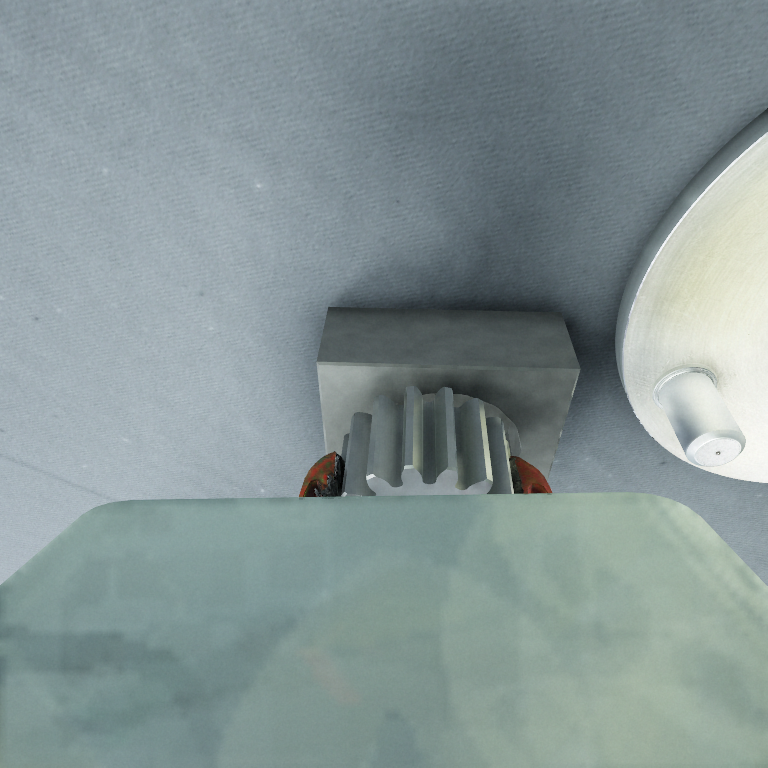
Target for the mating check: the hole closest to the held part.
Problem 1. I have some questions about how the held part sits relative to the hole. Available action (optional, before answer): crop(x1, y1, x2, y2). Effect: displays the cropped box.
crop(210, 140, 620, 550)
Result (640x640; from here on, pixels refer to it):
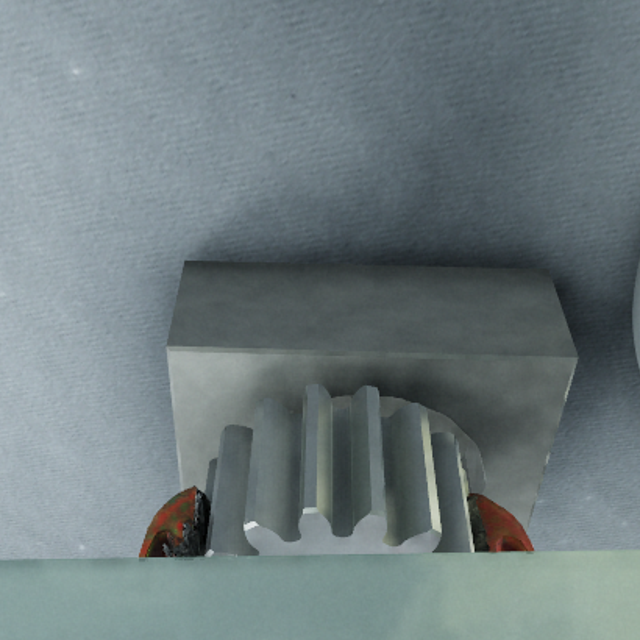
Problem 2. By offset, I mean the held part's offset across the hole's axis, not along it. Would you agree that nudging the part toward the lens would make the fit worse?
Yes
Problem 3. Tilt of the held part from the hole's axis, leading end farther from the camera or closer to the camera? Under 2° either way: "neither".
neither
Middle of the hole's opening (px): (360, 486)
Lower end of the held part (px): (335, 475)
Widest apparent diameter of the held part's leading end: 254 px
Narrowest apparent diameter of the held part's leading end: 174 px
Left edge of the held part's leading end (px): (210, 477)
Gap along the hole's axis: 8.3 mm
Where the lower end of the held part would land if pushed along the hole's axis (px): (335, 440)
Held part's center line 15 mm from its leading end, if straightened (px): (336, 547)
